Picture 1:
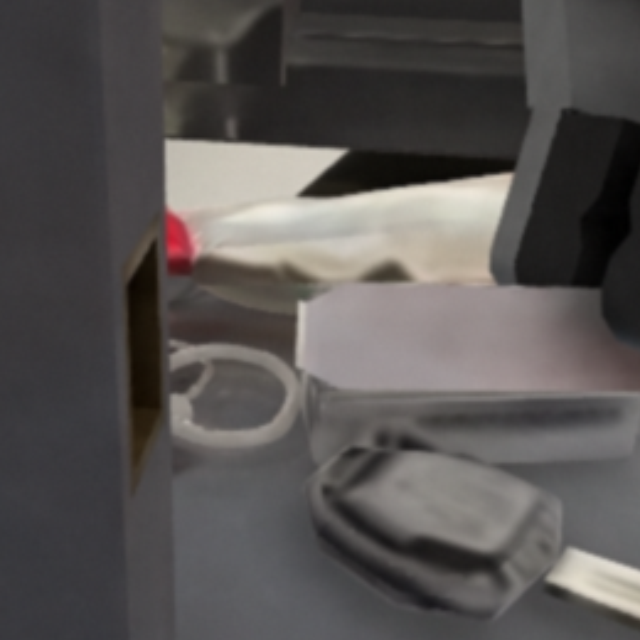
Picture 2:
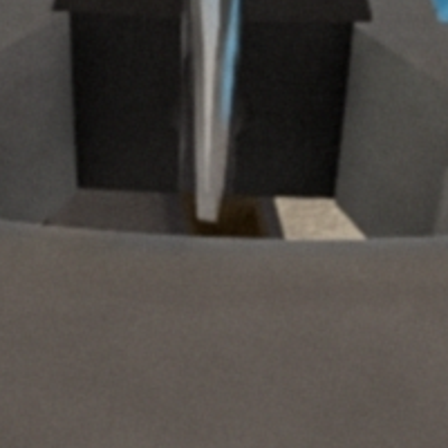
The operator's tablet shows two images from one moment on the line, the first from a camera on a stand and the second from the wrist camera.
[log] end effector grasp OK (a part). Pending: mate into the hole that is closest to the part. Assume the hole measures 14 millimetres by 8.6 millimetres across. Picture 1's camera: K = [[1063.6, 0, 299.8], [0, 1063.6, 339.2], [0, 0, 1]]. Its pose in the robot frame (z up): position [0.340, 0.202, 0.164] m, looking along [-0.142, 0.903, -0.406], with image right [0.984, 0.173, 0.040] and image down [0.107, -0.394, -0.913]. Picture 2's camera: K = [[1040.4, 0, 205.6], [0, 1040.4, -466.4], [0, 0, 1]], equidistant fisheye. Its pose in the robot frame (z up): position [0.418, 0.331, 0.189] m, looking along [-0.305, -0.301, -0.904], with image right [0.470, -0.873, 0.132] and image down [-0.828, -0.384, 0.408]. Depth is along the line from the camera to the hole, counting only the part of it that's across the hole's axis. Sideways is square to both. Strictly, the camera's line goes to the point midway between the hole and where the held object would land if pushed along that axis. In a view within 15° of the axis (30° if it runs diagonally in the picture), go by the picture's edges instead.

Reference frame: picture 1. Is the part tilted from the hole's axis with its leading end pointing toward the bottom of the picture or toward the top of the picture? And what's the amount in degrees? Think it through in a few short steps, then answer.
Leading end at [300, 334]
20 mm back along its center line: [535, 338]
If it were straight, that would be at [572, 355]
The difference has a component of 15.7 px toward the top of the picture
At about 12.99 px/mm, that's 15.7 / 12.99 = 1.2 mm
Its tail end leans asin(1.2 / 20) = 3° that way, so its leading end points toward the bottom of the picture
Final answer: 3 degrees down
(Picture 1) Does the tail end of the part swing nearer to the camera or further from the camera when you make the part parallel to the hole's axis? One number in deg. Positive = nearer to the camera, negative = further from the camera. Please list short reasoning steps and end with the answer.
If it were straight, the part would be seen about 86° from end-on
It's seen about 109° from end-on
Its tail end leans 109 - 86 = 23° further from the camera, so its leading end points nearer to the camera
Final answer: 23
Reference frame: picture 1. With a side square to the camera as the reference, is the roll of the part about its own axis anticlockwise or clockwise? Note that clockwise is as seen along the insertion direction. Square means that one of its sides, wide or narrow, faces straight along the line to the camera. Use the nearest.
Anticlockwise
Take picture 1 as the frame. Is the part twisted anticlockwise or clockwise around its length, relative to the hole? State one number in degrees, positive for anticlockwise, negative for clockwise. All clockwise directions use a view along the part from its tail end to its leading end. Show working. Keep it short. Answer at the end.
Across its leading end, its midline runs from [298, 377] to [302, 291]
Matched to the hole, that would run from [293, 372] to [307, 295]
So it's rolled about 21° clockwise
Final answer: -21
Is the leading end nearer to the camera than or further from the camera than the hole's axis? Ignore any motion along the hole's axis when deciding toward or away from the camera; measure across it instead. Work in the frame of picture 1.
Further
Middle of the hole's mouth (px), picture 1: [145, 353]
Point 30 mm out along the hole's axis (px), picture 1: [587, 387]
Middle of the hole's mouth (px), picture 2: [233, 253]
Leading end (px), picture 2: [211, 203]
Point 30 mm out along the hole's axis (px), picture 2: [360, 118]
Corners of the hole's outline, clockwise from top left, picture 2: [189, 203], [253, 206], [278, 303], [210, 304]
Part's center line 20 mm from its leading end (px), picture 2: [214, 87]
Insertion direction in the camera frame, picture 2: [-0.40, 0.86, 0.33]
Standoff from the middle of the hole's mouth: 10.1 mm
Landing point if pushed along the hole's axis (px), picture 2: [175, 242]
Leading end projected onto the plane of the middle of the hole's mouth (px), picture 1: [167, 324]
